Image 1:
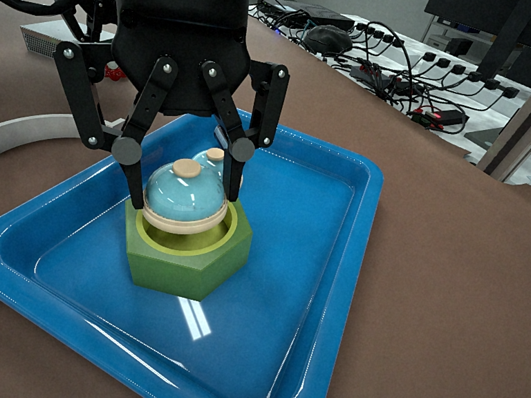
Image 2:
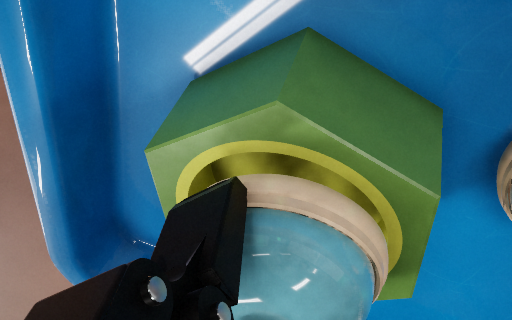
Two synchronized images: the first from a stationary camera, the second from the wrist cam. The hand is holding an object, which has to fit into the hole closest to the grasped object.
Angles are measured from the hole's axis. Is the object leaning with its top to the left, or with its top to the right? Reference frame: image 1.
Top to the right
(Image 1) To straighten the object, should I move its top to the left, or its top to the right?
Top to the left
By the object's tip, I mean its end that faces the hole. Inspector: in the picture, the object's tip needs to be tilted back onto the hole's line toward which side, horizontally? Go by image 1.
Right
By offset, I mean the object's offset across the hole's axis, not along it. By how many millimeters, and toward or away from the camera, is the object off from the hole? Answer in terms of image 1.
4 mm away from the camera.
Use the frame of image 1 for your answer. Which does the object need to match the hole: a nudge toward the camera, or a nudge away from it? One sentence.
It needs a nudge toward the camera.
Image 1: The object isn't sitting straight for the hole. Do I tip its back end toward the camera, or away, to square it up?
Toward
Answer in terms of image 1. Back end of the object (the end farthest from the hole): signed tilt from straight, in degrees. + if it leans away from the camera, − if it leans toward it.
3°
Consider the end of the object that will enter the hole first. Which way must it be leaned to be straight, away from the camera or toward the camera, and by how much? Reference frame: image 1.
Away from the camera, 3°
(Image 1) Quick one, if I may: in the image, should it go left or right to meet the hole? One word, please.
right
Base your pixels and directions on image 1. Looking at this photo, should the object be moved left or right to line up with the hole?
It should be moved right.
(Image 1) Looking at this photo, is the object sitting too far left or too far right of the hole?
It's sitting too far left.
